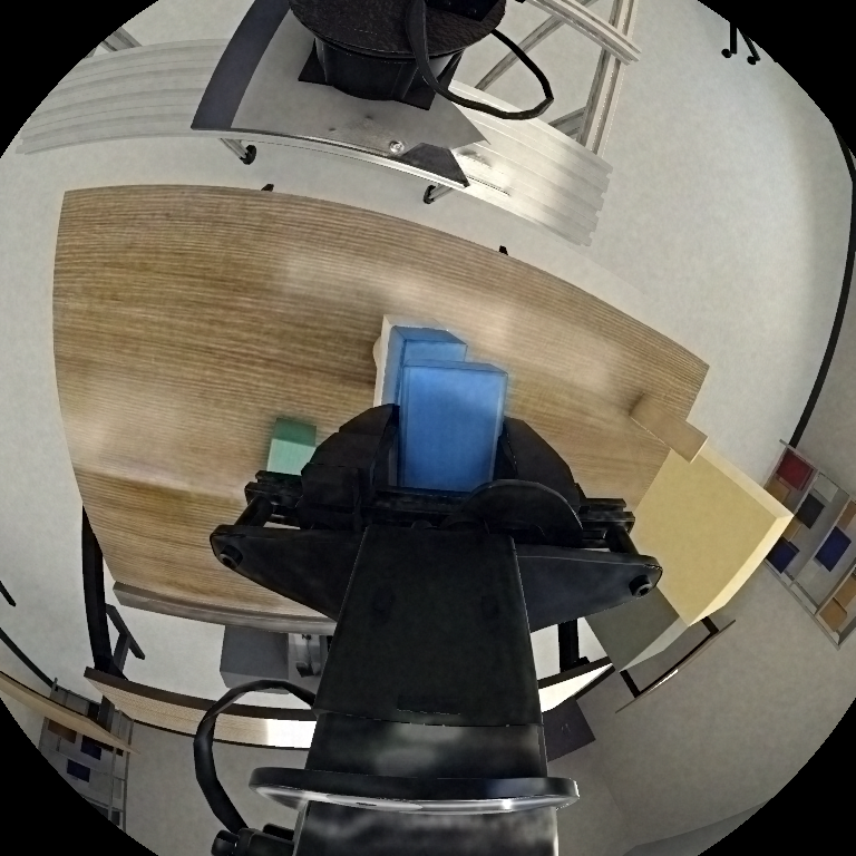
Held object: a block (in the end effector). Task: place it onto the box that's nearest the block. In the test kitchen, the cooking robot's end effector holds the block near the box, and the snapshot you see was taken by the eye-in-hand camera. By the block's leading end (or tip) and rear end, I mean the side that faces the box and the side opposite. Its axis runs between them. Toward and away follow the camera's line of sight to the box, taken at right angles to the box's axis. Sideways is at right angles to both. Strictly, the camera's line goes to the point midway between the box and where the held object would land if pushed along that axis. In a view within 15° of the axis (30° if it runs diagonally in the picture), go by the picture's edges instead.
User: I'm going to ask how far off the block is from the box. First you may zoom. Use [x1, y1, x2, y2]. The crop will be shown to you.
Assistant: [260, 220, 590, 550]
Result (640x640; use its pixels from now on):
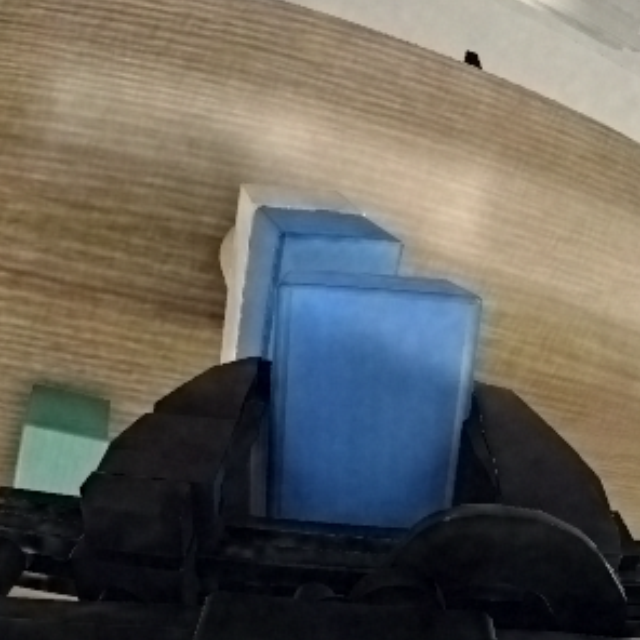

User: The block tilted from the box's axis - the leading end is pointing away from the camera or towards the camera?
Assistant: away

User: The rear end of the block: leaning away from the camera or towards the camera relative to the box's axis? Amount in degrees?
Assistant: towards, 18.2°

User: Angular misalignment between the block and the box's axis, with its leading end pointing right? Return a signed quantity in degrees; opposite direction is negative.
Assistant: 8.3

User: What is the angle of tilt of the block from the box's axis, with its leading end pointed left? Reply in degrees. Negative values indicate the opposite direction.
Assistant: -8.3

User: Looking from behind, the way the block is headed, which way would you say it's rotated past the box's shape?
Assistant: Counterclockwise.

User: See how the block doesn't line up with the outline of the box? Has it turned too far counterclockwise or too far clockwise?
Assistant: counterclockwise

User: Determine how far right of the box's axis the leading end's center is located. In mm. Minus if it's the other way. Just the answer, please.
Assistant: -0.3

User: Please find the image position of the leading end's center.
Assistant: [357, 429]

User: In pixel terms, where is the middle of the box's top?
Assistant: [321, 360]

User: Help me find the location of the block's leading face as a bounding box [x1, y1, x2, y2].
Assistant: [274, 266, 450, 569]

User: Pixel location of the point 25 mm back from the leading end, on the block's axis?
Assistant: [357, 478]

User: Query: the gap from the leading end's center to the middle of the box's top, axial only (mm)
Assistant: 31.2 mm

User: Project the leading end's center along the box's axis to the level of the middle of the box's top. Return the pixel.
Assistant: [321, 362]

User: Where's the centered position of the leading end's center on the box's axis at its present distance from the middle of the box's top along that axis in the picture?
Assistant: [358, 427]
